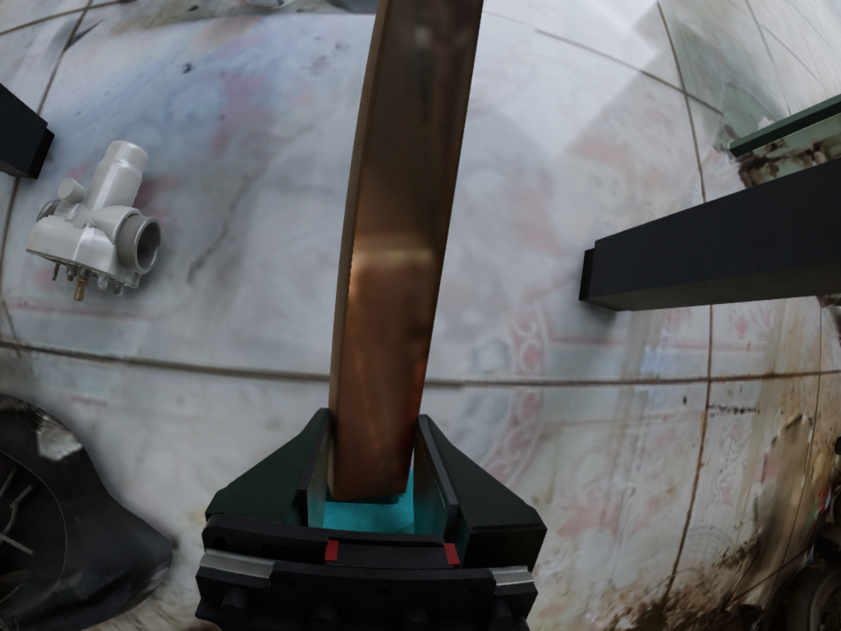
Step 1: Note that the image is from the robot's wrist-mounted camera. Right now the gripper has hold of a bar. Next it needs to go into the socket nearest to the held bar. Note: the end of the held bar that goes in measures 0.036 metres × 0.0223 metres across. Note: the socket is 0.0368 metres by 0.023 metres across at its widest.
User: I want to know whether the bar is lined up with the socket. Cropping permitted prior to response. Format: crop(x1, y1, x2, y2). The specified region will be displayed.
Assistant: crop(180, 250, 550, 620)
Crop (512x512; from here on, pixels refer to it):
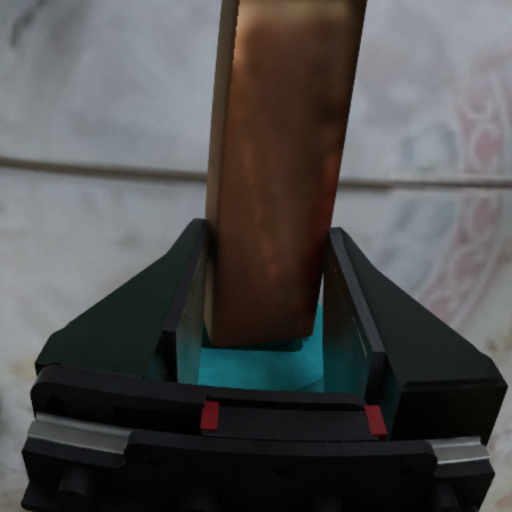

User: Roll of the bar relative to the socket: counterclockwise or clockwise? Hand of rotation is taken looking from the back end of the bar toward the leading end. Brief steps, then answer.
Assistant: Across its leading end, its midline runs from (205, 325) to (305, 316)
Matched to the socket, that would run from (204, 318) to (307, 323)
So it's rolled about 12° counterclockwise
Answer: counterclockwise

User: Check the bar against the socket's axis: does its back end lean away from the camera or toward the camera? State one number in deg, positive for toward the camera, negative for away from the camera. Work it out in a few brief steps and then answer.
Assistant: If it were straight, the bar would be seen about 50° from end-on
It's seen about 49° from end-on
Its back end leans 50 - 49 = 1° toward the camera, so its leading end points away from the camera
Answer: 1

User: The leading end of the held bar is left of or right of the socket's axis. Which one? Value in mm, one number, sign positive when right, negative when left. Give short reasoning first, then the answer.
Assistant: Leading end at (256, 321), socket at (248, 328)
Gap along the axis ≈ 3.2 mm
Pushed straight in, it lands at (256, 328)
Its miss has a component of 7.7 px right
Scale that way ≈ 2.87 px/mm
Offset = 7.7 / 2.87 = 2.7 mm
Answer: 2.7

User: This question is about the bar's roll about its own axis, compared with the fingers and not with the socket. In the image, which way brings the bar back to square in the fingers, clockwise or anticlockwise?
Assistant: clockwise

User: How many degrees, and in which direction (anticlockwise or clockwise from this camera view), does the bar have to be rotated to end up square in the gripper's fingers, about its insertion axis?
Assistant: 15°, clockwise

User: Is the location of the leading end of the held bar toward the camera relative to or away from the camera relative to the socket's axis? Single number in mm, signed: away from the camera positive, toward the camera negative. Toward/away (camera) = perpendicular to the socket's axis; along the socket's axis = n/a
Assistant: 0.6

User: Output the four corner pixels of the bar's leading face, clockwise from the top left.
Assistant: (199, 305), (296, 297), (315, 336), (211, 347)

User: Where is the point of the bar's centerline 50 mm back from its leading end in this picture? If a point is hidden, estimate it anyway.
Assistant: (269, 197)

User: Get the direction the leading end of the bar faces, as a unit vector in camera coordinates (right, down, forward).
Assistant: [-0.14, 0.95, 0.29]

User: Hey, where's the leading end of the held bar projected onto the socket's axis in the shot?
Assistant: (248, 321)
